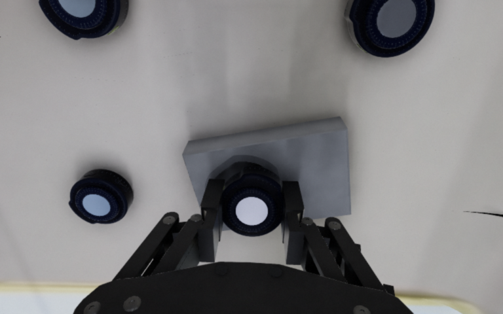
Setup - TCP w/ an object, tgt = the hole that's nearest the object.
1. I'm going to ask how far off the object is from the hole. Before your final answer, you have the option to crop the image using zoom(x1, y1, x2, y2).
zoom(200, 120, 340, 260)
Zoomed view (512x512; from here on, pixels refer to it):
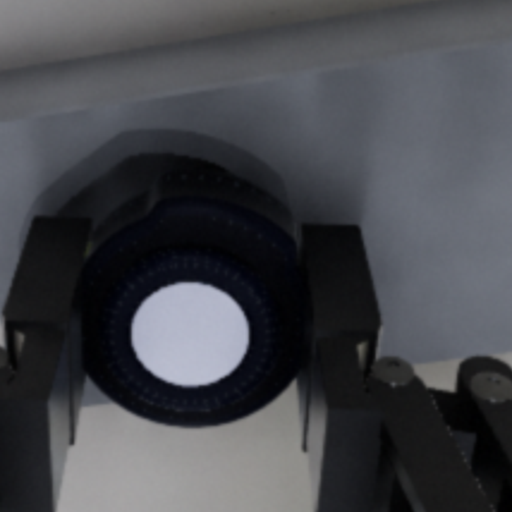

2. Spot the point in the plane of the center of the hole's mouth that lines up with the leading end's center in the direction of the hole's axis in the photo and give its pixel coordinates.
[195, 258]

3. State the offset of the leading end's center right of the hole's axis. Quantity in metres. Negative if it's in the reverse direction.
0.0043

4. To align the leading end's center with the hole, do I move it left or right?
left

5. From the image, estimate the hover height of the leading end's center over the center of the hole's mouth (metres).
0.0049 m

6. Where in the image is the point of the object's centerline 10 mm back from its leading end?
[193, 319]

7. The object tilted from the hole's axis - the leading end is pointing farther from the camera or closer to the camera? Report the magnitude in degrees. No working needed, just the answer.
farther, 8.6°

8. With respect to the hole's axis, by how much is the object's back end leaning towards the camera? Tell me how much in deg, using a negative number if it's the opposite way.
8.6

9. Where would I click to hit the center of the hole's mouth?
[163, 260]

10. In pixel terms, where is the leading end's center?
[195, 280]

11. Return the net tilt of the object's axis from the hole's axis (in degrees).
8.6°
